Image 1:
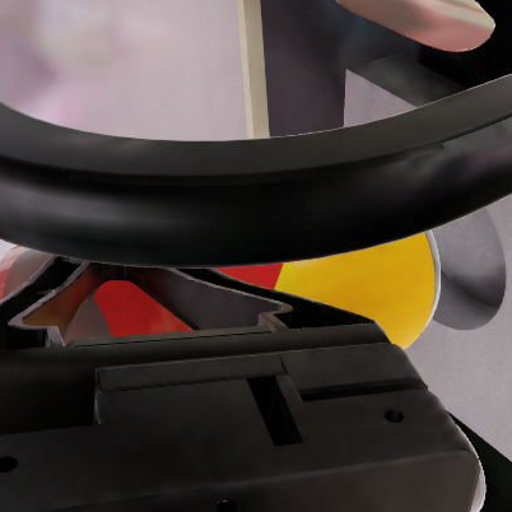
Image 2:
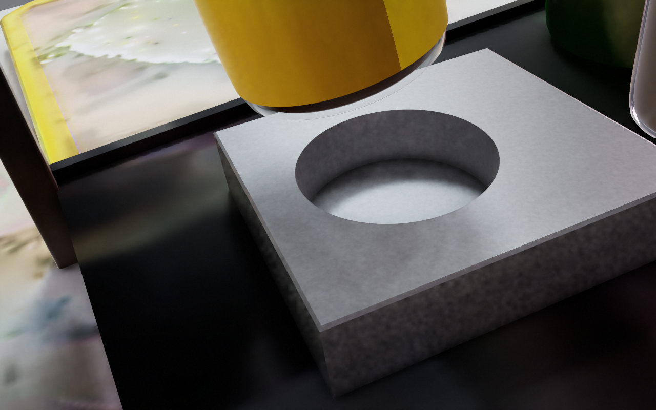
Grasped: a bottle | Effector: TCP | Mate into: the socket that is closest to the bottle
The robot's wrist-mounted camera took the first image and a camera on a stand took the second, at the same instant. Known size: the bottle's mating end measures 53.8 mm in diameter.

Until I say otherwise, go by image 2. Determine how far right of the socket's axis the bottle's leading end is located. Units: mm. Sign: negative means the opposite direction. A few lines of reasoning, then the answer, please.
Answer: Leading end at [344, 66], socket at [394, 159]
Gap along the axis ≈ 29.4 mm
Pushed straight in, it lands at [356, 165]
Its miss has a component of 38.8 px left
Scale that way ≈ 3.69 px/mm
Offset = 38.8 / 3.69 = 10.5 mm
So: -10.5
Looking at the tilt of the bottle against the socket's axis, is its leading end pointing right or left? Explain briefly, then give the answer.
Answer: Leading end at [344, 66]
10 mm back along its center line: [331, 28]
If it were straight, that would be at [339, 26]
The difference has a component of 7.9 px left
At about 4.27 px/mm, that's 7.9 / 4.27 = 1.9 mm
Its rear end leans asin(1.9 / 10) = 11° that way, so its leading end points right
So: right
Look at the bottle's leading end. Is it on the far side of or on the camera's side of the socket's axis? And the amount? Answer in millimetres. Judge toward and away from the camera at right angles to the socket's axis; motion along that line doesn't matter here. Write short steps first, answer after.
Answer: Image 2: leading end at [344, 66], socket at [394, 159]
Image 1: leading end at [373, 257], socket at [437, 246]
Let g be the gap along the axis, d the offset away from image 2's camera, and s the offset to the right in image 2
s ≈ -10.5 mm
In image 2 it looks 23.7 mm out along the axis: 0.83 g + 0.55 d + 0.02 s = 23.7
In image 1 it looks -5.0 mm across the axis (down is positive): 0.93 d + 0.37 s = -5.0
Solving: g = 29.6 mm, d = -1.2 mm
So: 1.2 mm to the camera's side
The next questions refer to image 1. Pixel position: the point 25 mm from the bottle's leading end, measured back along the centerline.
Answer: [307, 280]
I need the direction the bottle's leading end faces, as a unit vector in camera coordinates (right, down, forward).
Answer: [0.64, -0.20, 0.74]
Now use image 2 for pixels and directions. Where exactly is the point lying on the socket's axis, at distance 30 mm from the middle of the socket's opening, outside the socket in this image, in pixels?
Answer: [386, 56]
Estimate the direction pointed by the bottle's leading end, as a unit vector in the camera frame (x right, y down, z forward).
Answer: [0.31, 0.76, 0.57]
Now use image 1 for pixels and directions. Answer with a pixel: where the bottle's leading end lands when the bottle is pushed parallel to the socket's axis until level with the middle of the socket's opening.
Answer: [448, 222]
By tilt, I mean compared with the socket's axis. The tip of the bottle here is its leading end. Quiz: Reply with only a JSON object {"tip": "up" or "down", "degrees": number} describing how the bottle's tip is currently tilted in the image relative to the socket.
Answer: {"tip": "down", "degrees": 4}
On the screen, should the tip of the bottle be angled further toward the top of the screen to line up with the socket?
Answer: Yes
